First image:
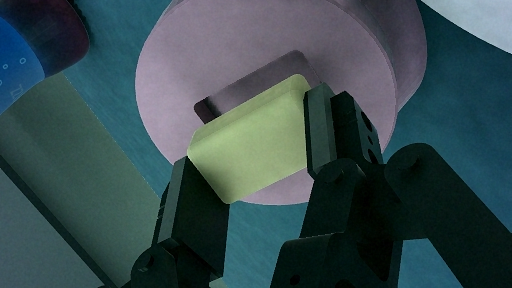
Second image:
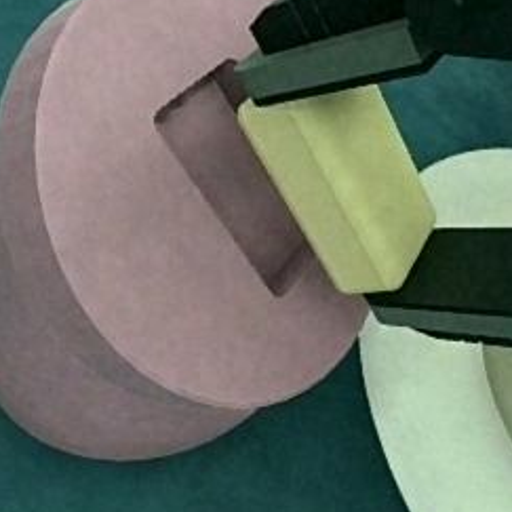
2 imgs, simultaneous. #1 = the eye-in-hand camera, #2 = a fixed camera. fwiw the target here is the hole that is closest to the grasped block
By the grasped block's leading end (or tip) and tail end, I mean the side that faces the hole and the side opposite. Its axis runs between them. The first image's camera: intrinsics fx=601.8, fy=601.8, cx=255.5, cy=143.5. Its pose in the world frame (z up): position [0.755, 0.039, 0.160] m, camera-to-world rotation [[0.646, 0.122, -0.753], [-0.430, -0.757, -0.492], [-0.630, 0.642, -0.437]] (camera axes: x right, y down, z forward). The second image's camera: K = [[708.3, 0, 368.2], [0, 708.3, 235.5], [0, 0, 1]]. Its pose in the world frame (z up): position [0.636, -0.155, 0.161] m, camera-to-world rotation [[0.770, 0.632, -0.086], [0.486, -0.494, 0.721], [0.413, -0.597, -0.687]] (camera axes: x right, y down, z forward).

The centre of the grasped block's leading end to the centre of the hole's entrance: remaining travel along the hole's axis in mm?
14.5 mm
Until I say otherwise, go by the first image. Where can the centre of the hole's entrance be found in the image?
[263, 107]
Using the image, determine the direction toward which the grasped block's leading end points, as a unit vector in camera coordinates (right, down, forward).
[0.12, -0.53, 0.84]
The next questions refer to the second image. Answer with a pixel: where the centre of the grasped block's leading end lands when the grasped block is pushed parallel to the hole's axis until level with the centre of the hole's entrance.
[262, 189]
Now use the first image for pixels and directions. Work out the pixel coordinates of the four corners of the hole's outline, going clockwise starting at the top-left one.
[188, 107], [297, 47], [340, 108], [233, 160]
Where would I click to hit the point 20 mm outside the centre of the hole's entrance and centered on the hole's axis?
[255, 141]
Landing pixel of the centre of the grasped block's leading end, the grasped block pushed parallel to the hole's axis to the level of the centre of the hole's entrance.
[269, 104]
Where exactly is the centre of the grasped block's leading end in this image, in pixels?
[264, 129]
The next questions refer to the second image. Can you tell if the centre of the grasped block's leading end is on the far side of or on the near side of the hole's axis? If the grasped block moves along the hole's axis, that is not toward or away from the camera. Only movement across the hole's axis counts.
far side
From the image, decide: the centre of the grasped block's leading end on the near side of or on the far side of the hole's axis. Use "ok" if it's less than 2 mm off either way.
ok
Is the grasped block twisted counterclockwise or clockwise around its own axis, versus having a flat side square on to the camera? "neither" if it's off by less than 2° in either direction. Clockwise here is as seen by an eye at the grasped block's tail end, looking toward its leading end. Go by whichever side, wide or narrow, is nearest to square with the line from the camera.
counterclockwise
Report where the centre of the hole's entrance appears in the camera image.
[256, 179]
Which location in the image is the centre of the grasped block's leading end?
[314, 178]
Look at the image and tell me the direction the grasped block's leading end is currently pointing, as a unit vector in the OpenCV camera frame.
[-0.83, 0.11, 0.54]
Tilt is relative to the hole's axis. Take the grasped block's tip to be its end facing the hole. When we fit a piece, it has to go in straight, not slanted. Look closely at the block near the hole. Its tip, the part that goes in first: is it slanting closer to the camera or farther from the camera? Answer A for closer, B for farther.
A
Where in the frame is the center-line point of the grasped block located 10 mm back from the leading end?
[357, 169]
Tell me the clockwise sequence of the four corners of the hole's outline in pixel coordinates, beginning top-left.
[148, 119], [232, 50], [338, 225], [280, 306]
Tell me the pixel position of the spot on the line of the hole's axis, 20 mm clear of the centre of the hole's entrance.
[329, 161]
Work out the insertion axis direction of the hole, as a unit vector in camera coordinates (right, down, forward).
[-0.79, 0.11, 0.61]
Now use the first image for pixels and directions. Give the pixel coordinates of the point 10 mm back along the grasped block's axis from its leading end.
[260, 145]
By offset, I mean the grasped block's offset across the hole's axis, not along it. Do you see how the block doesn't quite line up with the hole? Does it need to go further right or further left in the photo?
It needs to go further left.
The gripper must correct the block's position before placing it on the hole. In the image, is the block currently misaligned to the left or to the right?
To the right
